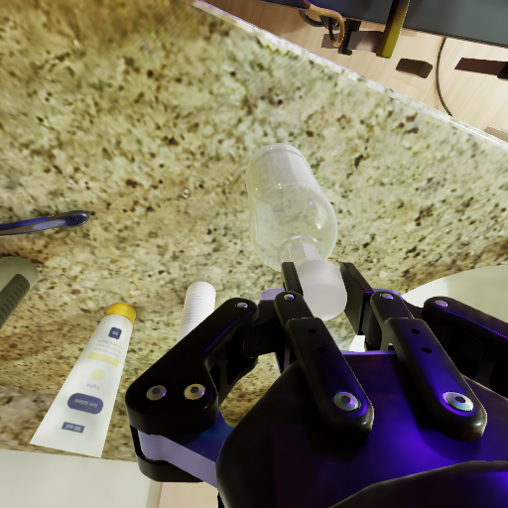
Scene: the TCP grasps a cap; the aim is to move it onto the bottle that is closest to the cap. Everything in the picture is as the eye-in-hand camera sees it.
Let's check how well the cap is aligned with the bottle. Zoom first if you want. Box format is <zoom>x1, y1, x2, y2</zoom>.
<zoom>260, 220, 370, 330</zoom>
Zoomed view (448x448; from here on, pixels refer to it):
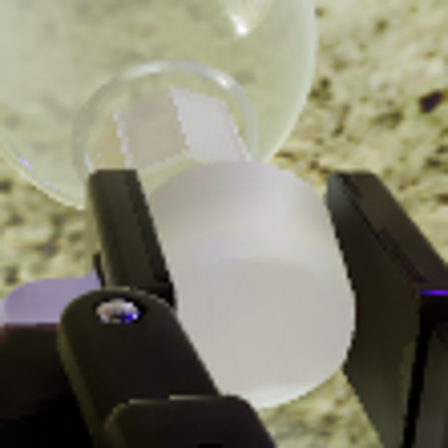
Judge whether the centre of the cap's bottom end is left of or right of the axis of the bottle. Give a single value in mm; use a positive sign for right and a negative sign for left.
4.2
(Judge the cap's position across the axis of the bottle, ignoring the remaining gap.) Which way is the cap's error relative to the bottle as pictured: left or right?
Right
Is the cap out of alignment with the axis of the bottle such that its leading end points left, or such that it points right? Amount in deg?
right, 4 degrees
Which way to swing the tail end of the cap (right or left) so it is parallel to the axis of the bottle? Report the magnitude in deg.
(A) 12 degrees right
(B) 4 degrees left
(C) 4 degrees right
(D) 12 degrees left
C
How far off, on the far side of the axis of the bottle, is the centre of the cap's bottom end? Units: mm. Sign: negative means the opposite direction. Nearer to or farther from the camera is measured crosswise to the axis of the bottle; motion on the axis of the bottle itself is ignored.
2.6
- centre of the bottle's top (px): (186, 216)
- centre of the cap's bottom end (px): (226, 241)
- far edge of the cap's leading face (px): (248, 313)
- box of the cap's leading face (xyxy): [123, 159, 331, 317]
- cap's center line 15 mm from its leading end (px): (243, 319)
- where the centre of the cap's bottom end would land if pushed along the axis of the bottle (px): (220, 222)
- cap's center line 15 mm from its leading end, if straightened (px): (252, 318)
